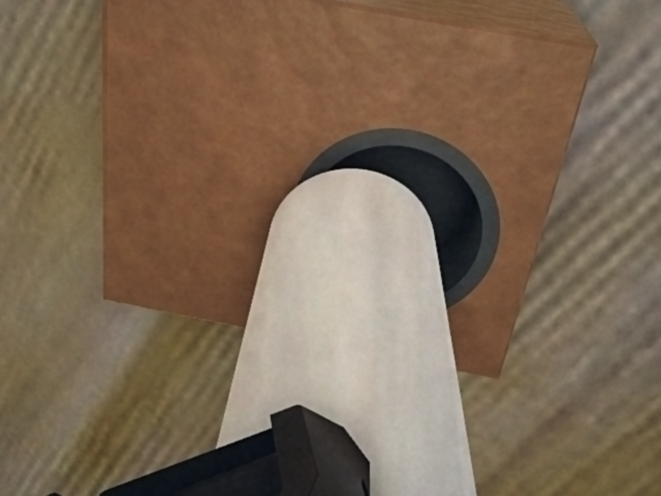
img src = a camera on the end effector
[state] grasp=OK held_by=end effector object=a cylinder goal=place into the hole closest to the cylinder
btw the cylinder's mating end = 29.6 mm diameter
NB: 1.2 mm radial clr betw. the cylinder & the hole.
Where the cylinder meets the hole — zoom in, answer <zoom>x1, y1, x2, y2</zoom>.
<zoom>150, 90, 550, 490</zoom>
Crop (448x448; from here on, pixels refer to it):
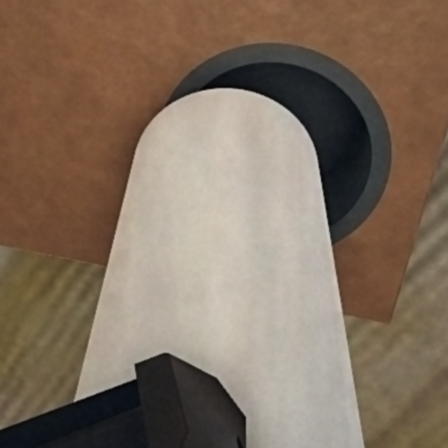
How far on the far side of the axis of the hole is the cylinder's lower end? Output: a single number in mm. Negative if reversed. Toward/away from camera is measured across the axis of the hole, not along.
2.7
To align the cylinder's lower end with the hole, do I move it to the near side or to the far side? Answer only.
Near side
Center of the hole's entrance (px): (271, 156)
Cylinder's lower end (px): (225, 173)
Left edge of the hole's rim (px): (175, 133)
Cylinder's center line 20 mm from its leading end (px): (222, 240)
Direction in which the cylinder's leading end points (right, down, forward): [0.04, -0.47, 0.88]
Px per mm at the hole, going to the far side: 5.6
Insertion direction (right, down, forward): [0.15, -0.45, 0.88]
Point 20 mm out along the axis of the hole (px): (260, 216)
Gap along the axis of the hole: 4.4 mm
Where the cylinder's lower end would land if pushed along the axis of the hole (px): (228, 161)
